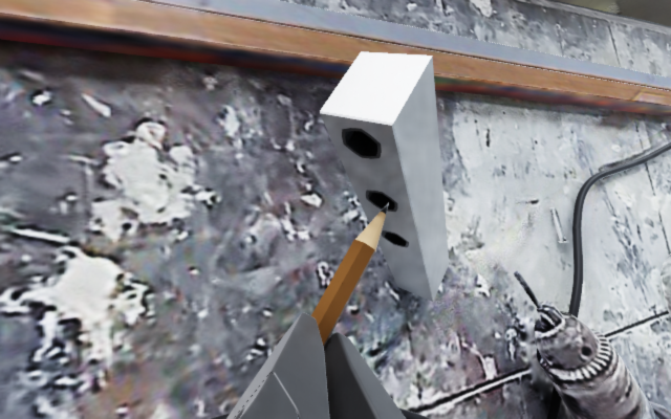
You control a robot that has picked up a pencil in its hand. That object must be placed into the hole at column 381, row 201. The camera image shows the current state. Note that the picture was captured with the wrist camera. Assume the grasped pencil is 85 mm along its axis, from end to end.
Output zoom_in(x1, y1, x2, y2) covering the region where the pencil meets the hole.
zoom_in(310, 90, 510, 290)
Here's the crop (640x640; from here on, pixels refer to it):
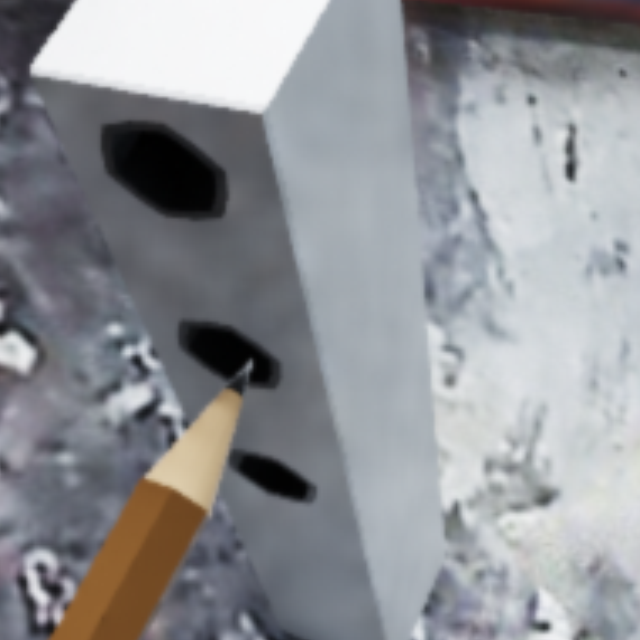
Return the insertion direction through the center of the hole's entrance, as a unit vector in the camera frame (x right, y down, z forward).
[0.47, -0.81, 0.35]
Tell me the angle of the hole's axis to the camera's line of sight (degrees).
65
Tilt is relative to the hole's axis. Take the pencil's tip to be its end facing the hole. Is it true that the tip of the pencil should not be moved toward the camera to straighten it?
Yes
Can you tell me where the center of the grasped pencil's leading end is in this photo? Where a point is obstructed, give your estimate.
(253, 358)
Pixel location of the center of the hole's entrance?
(228, 355)
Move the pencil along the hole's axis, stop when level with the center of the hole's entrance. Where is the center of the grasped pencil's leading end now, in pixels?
(280, 305)
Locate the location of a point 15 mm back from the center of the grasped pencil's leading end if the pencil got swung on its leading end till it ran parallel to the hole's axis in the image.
(180, 497)
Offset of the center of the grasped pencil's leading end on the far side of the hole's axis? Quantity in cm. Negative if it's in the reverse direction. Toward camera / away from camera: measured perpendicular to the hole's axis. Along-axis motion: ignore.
-1.47
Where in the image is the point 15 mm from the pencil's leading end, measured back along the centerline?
(175, 499)
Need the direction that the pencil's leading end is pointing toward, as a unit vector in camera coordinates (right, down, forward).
[0.50, -0.83, 0.25]
